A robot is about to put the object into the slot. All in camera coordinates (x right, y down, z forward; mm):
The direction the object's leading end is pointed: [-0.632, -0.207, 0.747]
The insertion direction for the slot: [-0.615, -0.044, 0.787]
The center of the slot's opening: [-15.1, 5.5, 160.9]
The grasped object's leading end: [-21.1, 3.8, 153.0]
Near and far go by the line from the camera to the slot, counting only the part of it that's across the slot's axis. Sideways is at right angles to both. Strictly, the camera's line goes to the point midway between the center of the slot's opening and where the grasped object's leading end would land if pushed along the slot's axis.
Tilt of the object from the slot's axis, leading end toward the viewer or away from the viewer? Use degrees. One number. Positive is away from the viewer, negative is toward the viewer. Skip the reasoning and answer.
-3.4

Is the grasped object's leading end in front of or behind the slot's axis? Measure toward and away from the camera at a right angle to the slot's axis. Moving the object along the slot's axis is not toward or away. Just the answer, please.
In front

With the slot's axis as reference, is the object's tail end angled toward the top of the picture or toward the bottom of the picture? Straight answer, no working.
Down
